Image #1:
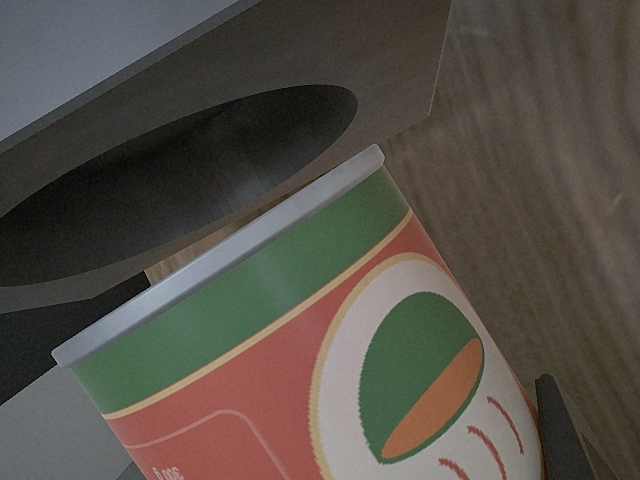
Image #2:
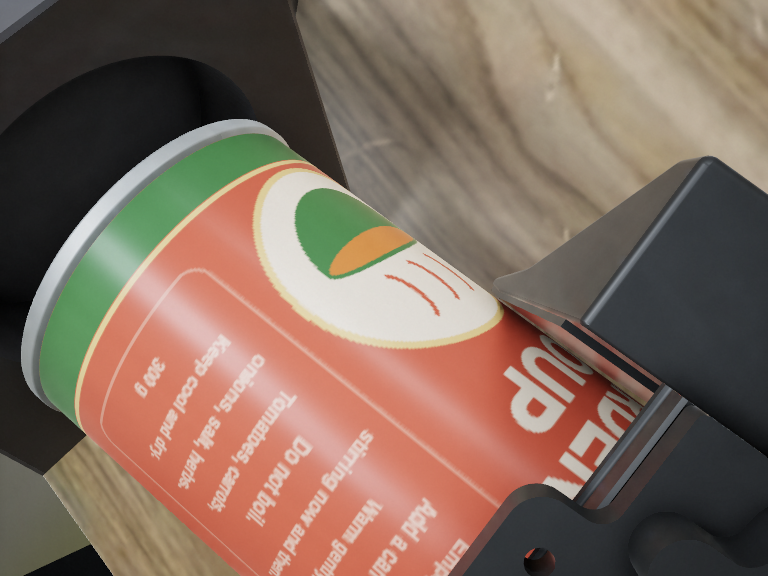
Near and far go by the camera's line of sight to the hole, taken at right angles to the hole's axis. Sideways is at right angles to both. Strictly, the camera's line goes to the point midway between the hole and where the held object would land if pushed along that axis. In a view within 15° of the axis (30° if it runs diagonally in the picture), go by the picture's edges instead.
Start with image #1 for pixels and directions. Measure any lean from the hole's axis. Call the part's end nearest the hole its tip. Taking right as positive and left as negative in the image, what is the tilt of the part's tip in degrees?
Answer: -7°
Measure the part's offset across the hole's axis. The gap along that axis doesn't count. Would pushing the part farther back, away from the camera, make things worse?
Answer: Yes
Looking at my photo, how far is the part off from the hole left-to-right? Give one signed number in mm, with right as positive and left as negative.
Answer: +2.4 mm
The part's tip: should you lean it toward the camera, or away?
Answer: away
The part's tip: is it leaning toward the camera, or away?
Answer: toward
